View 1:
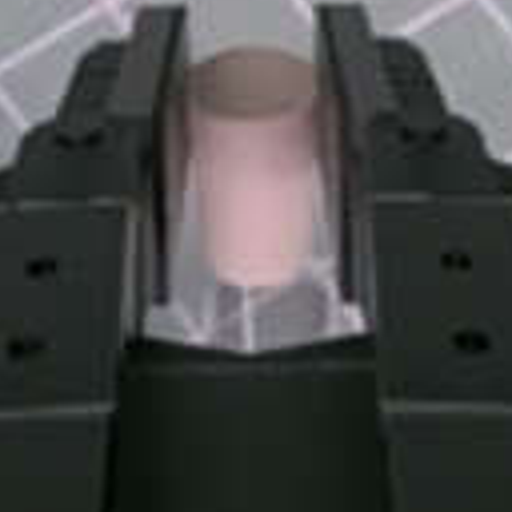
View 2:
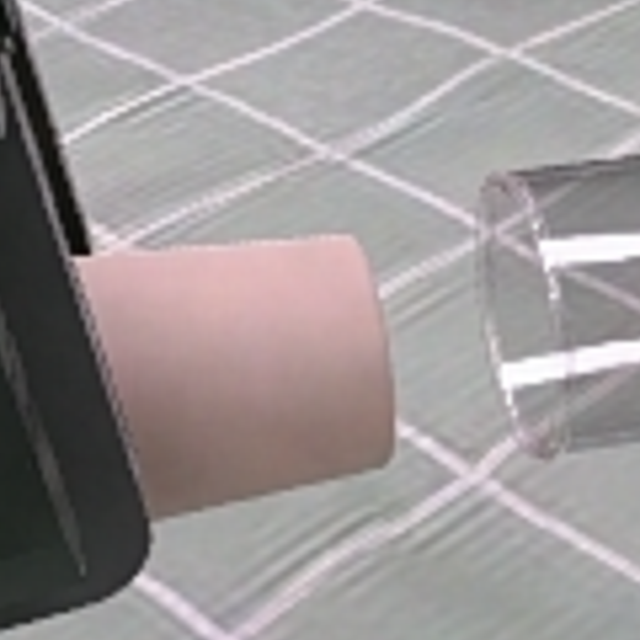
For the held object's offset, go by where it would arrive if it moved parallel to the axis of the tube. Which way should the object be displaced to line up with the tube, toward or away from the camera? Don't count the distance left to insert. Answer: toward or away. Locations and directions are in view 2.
away
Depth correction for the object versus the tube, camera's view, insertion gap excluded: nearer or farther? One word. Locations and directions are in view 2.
farther
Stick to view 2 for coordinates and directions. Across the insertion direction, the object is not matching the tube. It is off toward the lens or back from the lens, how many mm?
Toward the lens, 2 mm.
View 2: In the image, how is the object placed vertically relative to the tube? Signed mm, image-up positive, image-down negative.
-1 mm
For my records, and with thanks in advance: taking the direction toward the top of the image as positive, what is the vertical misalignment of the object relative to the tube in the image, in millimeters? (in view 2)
-1 mm
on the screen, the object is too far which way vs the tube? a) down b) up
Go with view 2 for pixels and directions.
a
